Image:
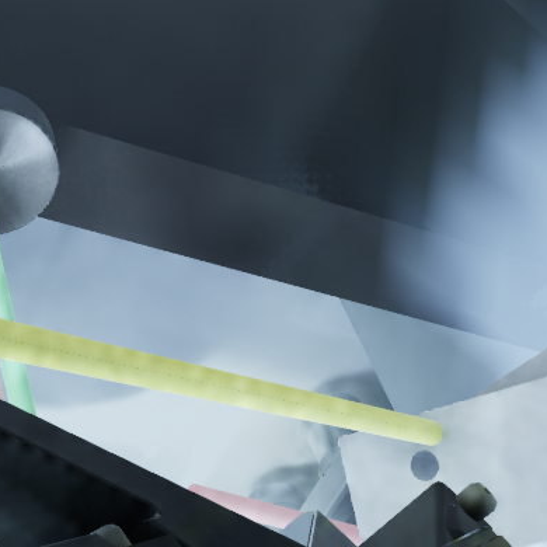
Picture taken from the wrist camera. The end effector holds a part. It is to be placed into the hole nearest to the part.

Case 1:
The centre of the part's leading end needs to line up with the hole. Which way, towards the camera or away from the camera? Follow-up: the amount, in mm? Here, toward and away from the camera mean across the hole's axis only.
Away, 3 mm
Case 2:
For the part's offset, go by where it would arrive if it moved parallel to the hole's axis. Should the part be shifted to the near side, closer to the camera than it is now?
No
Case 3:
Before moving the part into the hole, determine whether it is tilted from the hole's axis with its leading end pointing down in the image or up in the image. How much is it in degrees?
Down, 1°
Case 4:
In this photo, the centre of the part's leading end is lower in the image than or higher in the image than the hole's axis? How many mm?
Higher, 8 mm
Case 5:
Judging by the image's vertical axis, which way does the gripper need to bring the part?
Down
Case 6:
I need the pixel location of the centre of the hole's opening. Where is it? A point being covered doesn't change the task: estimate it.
(424, 465)
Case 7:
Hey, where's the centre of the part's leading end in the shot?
(430, 432)
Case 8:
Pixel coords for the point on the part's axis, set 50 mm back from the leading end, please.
(321, 409)
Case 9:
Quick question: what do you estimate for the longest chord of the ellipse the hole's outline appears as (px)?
31 px
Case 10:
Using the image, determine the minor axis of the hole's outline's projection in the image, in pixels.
28 px
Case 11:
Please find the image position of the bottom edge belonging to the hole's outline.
(422, 481)
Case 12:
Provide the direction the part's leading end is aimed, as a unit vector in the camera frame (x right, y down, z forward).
[0.67, 0.21, 0.71]
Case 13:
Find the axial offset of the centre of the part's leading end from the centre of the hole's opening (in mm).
4 mm
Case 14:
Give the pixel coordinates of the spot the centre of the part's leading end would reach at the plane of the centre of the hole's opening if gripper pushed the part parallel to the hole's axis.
(438, 434)
